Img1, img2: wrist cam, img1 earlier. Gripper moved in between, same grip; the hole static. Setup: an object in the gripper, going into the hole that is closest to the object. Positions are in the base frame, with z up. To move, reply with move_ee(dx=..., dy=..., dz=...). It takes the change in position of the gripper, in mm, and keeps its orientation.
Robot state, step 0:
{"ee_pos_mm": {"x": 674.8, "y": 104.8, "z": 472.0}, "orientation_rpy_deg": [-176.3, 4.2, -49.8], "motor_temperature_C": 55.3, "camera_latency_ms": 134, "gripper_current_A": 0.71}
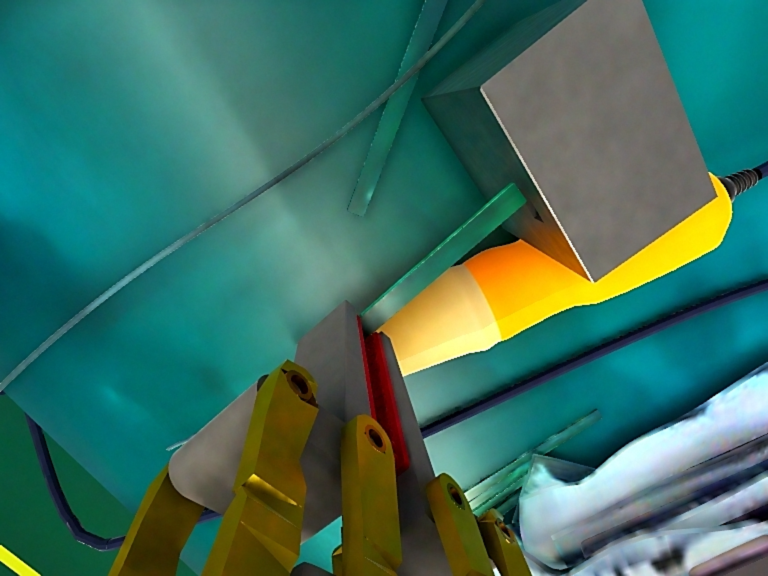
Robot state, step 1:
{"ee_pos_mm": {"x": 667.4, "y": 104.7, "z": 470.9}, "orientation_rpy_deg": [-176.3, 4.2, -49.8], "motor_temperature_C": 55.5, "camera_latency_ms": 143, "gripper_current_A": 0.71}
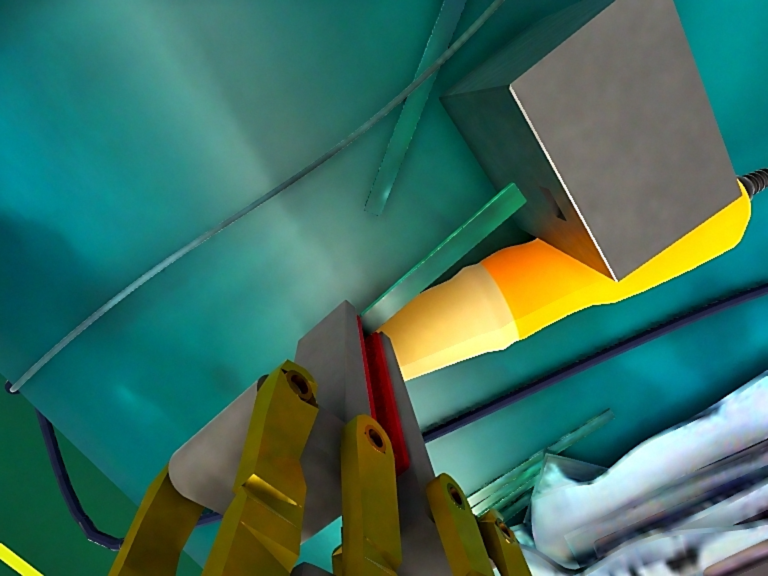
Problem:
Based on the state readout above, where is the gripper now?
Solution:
{"x": 667.4, "y": 104.7, "z": 470.9}
